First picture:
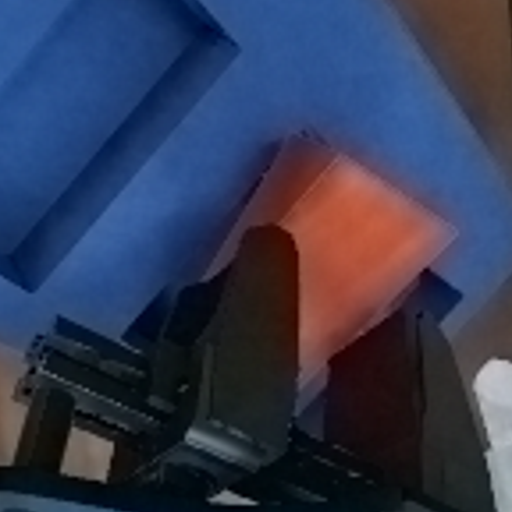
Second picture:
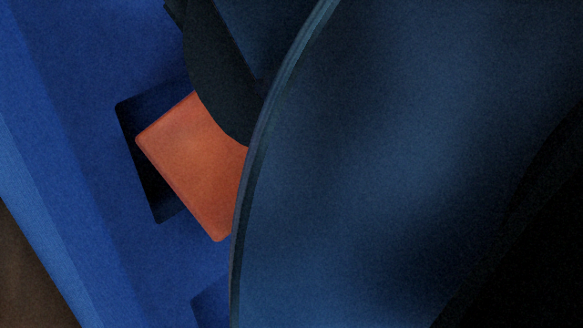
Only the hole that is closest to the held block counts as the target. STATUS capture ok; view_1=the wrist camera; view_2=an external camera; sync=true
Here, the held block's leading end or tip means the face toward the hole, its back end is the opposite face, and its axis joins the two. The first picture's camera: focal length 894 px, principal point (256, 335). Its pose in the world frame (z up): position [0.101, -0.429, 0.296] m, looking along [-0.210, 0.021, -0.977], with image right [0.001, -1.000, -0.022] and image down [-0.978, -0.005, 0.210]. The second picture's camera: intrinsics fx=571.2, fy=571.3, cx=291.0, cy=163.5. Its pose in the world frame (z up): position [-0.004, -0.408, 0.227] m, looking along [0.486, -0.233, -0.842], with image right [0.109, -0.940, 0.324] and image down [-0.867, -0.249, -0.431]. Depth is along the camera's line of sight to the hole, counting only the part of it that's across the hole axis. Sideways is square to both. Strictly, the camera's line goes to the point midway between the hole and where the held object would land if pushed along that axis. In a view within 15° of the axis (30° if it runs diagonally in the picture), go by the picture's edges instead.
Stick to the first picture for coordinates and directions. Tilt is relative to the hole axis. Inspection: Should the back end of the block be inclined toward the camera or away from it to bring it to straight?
The back end should be inclined 22.5° away from the camera.
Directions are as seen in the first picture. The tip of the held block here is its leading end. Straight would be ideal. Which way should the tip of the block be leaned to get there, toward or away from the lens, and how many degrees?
Toward the lens, 22.5°
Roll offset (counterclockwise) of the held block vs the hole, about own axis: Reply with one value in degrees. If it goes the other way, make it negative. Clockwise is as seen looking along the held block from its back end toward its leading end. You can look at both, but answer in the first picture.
10.3
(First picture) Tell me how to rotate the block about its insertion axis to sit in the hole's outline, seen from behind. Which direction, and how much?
Clockwise, 10.3 degrees
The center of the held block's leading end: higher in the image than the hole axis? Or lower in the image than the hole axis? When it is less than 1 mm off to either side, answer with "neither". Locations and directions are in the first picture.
neither
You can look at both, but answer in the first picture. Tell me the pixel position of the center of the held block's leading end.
(273, 285)
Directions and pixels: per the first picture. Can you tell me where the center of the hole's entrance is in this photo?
(252, 266)
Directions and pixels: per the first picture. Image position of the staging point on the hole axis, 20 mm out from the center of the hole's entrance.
(303, 316)
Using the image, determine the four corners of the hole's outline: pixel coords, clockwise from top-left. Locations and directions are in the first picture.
(308, 121), (376, 197), (203, 390), (116, 341)
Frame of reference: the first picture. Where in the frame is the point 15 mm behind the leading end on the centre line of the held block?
(296, 309)
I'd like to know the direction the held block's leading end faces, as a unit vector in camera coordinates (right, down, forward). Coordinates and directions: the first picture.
[-0.28, -0.36, 0.89]
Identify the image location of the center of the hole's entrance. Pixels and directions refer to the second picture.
(232, 115)
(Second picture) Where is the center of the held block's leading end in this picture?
(254, 119)
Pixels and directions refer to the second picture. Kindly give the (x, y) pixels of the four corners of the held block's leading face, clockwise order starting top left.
(129, 141), (287, 15), (349, 103), (215, 243)
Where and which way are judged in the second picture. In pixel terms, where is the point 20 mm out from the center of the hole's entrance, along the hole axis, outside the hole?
(286, 124)
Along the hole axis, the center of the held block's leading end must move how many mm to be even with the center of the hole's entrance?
8.2 mm
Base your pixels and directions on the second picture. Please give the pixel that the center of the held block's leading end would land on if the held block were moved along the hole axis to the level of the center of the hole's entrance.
(233, 116)
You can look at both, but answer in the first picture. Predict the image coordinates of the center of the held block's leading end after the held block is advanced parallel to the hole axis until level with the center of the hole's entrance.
(253, 266)
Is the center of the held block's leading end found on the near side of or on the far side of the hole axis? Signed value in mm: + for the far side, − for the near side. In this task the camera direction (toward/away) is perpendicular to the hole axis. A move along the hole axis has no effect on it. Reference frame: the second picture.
0.3
